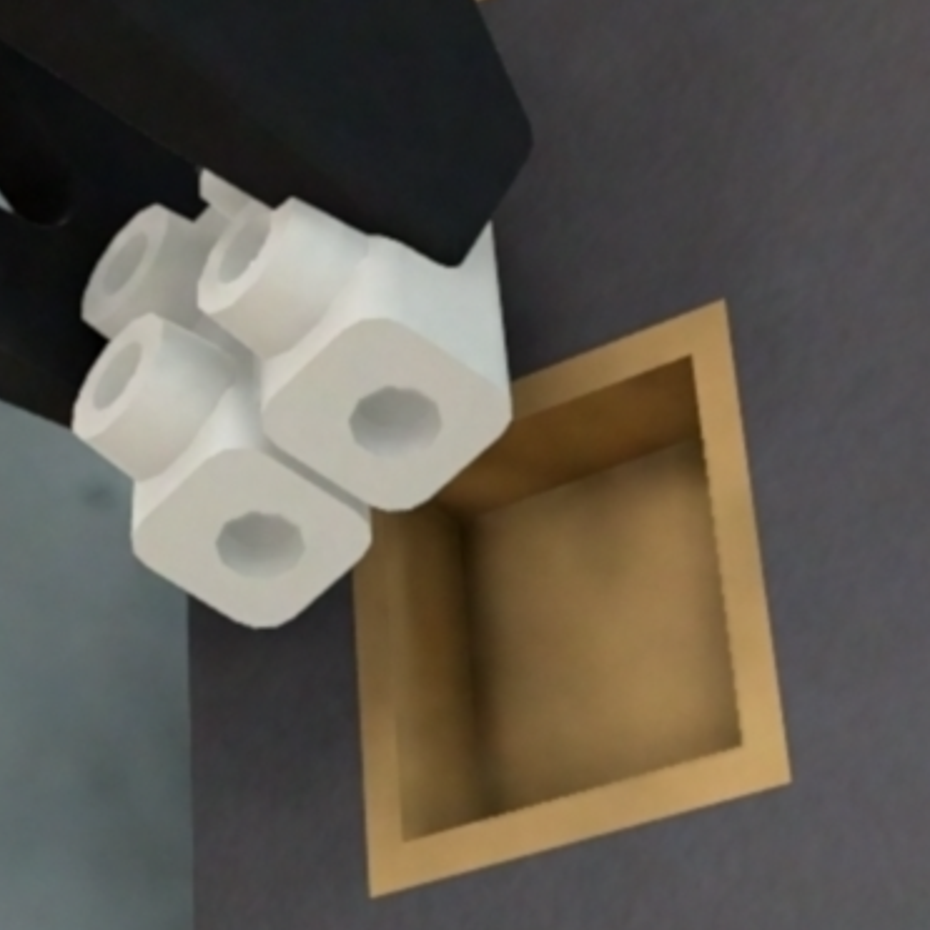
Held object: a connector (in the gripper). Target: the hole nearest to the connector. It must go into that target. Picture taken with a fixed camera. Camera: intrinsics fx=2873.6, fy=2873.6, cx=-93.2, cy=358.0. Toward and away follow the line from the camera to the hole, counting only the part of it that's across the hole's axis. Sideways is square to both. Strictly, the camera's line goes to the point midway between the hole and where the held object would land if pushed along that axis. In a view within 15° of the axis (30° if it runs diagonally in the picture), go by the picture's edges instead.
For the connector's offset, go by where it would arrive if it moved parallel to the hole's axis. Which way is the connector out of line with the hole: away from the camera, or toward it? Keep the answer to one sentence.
It is out of line away from the camera.
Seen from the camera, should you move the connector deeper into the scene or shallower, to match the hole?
Shallower
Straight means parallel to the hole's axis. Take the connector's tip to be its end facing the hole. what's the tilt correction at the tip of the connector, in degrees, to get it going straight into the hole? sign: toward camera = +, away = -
-21°
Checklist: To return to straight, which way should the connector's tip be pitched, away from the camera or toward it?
The tip should be pitched 21° away from the camera.
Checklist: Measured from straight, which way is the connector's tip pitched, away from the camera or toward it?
The tip is pitched 21° toward the camera.
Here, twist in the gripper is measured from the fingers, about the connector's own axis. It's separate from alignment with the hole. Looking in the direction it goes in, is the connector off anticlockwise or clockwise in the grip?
anticlockwise
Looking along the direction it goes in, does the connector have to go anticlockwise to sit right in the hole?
No
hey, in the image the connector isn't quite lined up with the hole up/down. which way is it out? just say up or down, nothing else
up
